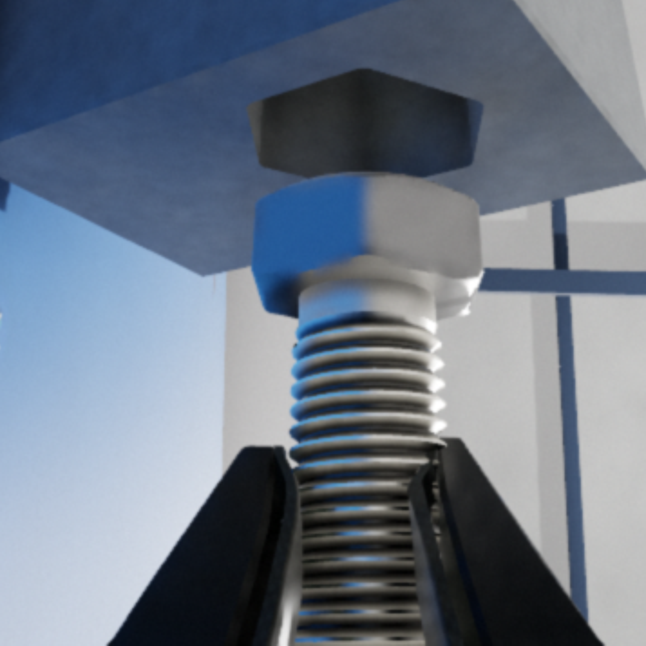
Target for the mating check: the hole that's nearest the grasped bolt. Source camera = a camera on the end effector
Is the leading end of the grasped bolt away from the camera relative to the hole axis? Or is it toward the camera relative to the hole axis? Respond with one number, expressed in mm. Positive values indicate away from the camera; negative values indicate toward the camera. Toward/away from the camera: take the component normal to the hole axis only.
-2.6
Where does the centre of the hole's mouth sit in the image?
(364, 136)
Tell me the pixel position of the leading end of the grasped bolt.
(365, 211)
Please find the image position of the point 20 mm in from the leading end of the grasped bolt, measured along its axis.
(367, 394)
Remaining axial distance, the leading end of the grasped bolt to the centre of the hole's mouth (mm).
11.0 mm
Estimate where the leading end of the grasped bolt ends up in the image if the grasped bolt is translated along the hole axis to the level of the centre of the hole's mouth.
(364, 126)
